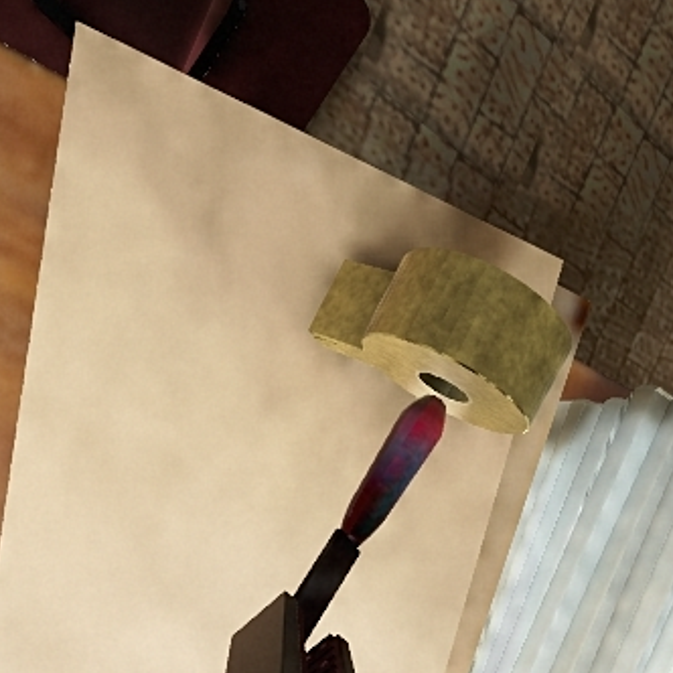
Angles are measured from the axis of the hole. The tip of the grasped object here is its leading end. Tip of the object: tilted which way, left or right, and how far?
3° to the right

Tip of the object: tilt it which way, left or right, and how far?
3° to the left

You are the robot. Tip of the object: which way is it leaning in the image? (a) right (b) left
a

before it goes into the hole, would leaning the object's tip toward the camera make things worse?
no
